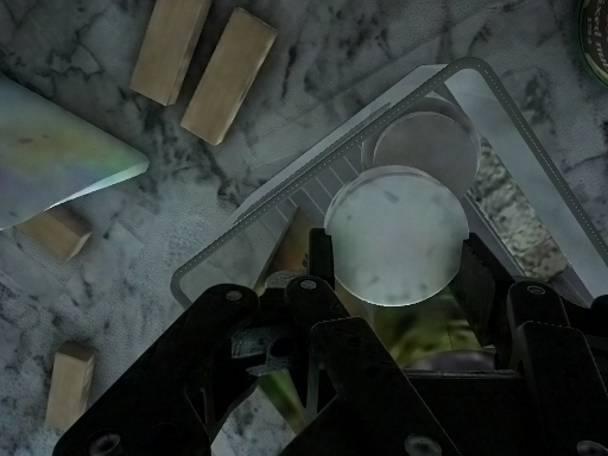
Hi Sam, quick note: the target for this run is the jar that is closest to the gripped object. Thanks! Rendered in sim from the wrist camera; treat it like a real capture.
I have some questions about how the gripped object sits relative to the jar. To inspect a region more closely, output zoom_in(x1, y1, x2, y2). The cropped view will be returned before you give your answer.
zoom_in(250, 0, 580, 330)
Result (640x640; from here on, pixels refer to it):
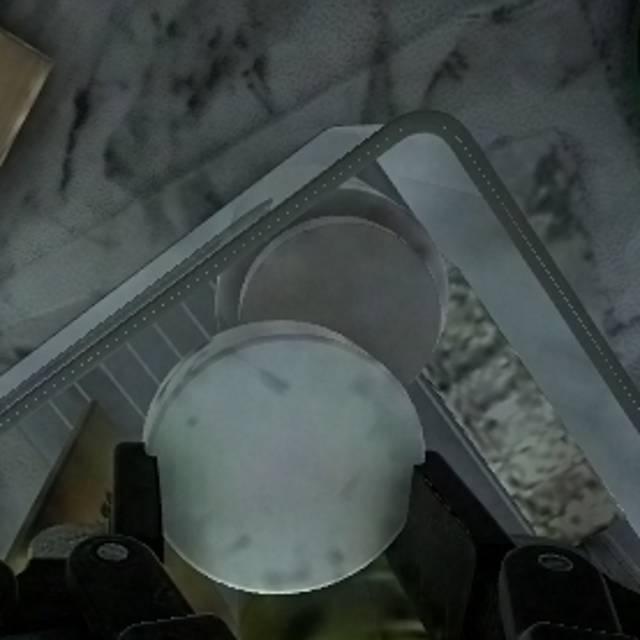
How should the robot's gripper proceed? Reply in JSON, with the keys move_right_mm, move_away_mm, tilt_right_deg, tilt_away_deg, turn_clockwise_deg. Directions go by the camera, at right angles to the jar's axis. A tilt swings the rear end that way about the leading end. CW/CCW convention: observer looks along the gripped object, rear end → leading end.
{"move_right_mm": 18.2, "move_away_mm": -10.3, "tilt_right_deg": -7, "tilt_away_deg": 1, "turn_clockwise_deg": 0}
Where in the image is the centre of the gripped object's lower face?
x=271, y=446
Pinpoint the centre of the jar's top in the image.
x=338, y=322
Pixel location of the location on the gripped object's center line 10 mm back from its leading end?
x=281, y=463
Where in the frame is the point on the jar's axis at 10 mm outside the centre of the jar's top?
x=343, y=333
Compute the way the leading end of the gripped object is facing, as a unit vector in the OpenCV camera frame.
[0.01, -0.29, 0.96]
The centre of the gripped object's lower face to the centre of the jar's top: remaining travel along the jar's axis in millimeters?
Unclear from nearly end-on: about 21 to 42 mm. A look from the side would help.
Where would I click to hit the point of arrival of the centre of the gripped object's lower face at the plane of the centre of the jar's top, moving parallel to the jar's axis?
x=265, y=391
